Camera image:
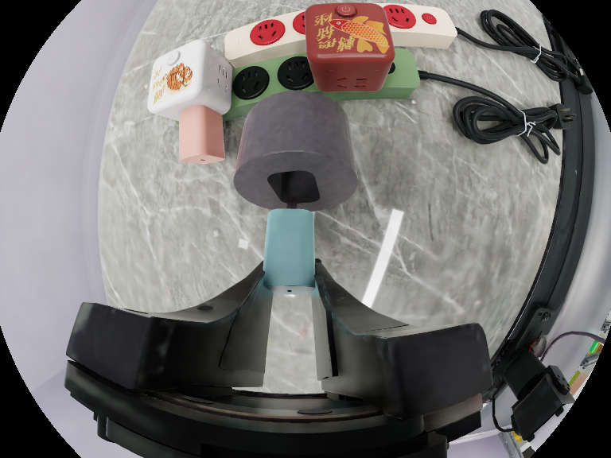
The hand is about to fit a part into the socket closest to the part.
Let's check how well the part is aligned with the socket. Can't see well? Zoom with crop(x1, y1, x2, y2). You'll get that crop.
crop(210, 170, 410, 370)
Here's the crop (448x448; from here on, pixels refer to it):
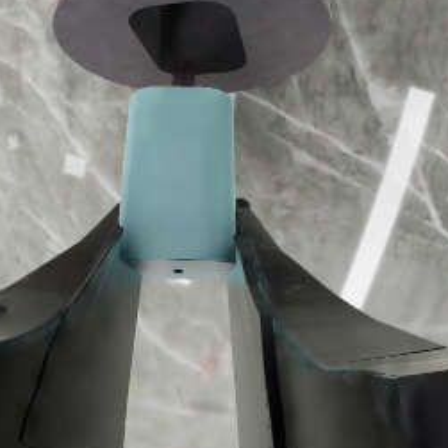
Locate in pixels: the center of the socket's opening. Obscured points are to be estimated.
(192, 43)
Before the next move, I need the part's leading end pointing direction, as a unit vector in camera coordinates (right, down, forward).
[0.01, -0.92, 0.39]
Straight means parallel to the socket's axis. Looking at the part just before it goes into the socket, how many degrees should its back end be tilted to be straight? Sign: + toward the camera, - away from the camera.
-5°
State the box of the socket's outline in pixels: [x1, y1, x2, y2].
[128, 1, 247, 75]
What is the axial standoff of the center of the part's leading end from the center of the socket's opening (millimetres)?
6.5 mm
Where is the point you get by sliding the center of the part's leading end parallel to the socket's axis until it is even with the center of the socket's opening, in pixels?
(185, 51)
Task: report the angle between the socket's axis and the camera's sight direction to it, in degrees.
62 degrees
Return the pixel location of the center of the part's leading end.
(184, 71)
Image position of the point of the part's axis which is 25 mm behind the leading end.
(181, 149)
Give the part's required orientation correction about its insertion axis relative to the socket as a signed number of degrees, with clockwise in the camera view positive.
-13°
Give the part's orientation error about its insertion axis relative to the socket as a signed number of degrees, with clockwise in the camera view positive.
13°
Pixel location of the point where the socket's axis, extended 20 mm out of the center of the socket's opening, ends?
(190, 107)
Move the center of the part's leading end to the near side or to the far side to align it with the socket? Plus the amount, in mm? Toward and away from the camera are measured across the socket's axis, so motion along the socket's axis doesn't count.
near side, 5.7 mm
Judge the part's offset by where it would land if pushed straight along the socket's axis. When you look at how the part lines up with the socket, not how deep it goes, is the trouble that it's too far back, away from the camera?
Yes
